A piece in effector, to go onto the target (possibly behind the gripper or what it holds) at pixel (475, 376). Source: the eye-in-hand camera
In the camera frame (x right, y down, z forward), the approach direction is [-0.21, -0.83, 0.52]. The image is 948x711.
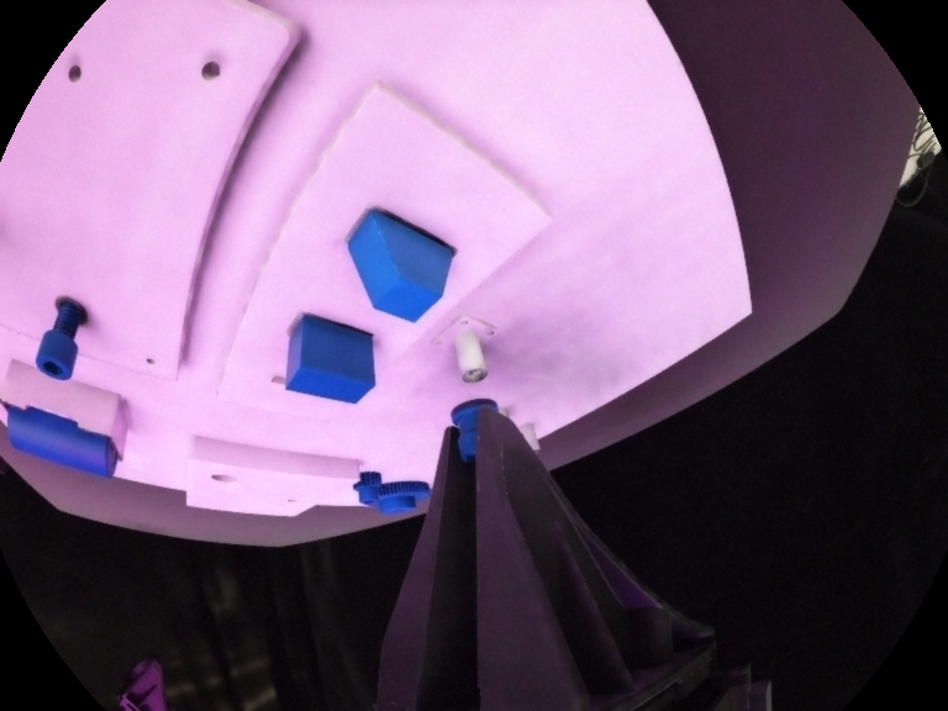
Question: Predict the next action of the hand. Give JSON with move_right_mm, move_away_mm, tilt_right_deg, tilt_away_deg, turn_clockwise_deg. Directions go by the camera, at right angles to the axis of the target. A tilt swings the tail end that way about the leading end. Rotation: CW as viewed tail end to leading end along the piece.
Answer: {"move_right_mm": 2.7, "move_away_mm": 2.9, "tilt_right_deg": 0, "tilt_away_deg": -1, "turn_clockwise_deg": 0}

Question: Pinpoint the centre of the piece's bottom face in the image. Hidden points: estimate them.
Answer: (473, 408)

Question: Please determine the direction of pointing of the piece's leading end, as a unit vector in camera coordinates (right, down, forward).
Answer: [-0.21, -0.84, 0.50]

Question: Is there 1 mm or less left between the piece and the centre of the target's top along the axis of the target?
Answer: no

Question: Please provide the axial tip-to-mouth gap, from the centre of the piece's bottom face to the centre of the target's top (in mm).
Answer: 12 mm

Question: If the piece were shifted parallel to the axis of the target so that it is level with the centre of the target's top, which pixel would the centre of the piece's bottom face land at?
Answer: (465, 374)
